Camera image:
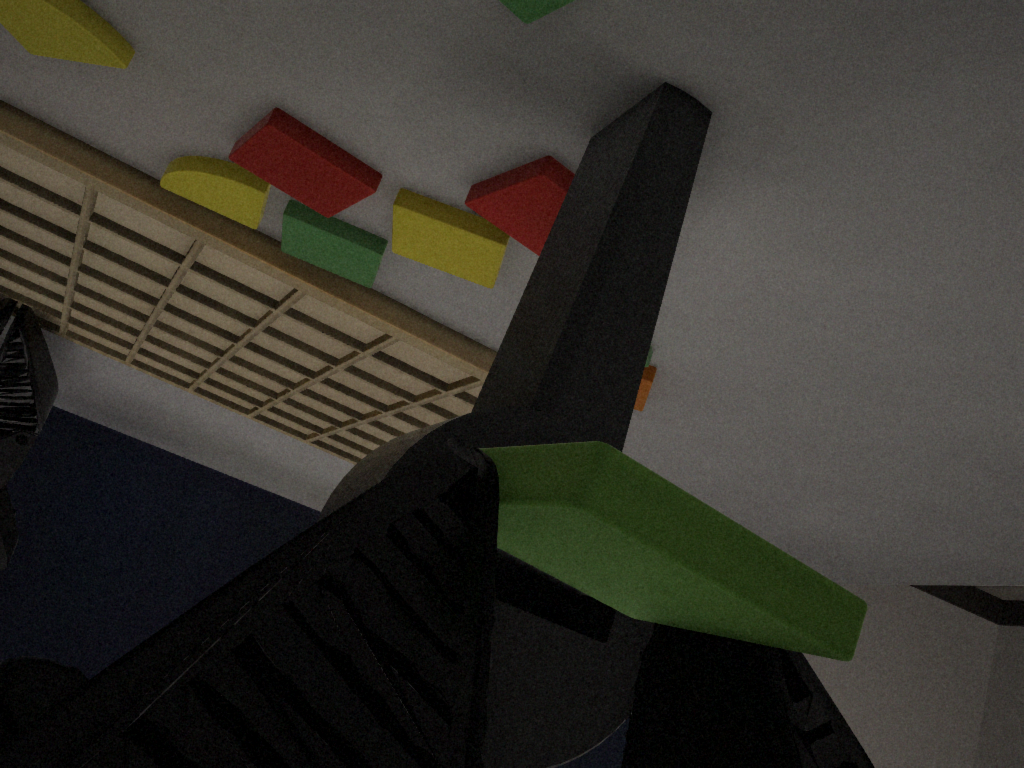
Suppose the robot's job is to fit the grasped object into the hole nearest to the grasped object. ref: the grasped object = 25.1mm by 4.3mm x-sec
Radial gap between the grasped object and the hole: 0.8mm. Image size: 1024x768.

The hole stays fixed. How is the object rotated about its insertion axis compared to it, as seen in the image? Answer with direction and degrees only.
clockwise 3 degrees
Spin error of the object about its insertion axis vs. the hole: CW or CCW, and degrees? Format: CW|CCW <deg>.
CW 3
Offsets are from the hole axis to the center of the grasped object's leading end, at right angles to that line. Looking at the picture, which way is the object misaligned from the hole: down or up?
Up
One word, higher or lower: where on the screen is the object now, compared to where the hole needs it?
higher
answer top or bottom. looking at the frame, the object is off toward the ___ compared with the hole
top
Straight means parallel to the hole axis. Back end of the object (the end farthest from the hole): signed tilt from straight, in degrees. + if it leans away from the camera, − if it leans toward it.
5°
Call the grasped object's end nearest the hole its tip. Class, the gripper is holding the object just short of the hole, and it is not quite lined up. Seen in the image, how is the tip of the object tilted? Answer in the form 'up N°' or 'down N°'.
up 3°
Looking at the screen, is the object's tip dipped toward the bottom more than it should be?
No
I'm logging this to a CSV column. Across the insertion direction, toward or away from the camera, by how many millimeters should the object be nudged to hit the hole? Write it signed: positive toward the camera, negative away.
-16.8
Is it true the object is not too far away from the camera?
Yes
